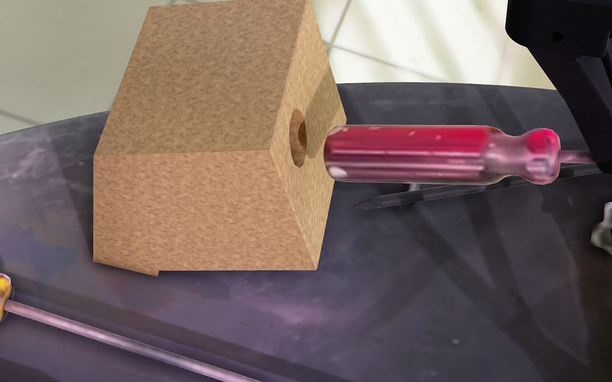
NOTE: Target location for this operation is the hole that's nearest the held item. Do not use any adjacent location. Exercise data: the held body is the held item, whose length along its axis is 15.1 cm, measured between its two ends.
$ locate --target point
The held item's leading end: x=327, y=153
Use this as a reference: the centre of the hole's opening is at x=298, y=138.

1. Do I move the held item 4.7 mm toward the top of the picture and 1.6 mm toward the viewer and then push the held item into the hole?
Not yet. Swing the held item's back end 3° toward the top of the picture and 5° away from the viewer, pivoting on its leading end. Then make that move, and push it straight in.
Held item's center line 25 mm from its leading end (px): x=408, y=154
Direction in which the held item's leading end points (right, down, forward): [-0.93, -0.03, 0.37]
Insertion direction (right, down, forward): [-0.96, 0.02, 0.29]
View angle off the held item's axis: 69°
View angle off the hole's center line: 73°
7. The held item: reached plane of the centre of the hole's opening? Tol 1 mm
No
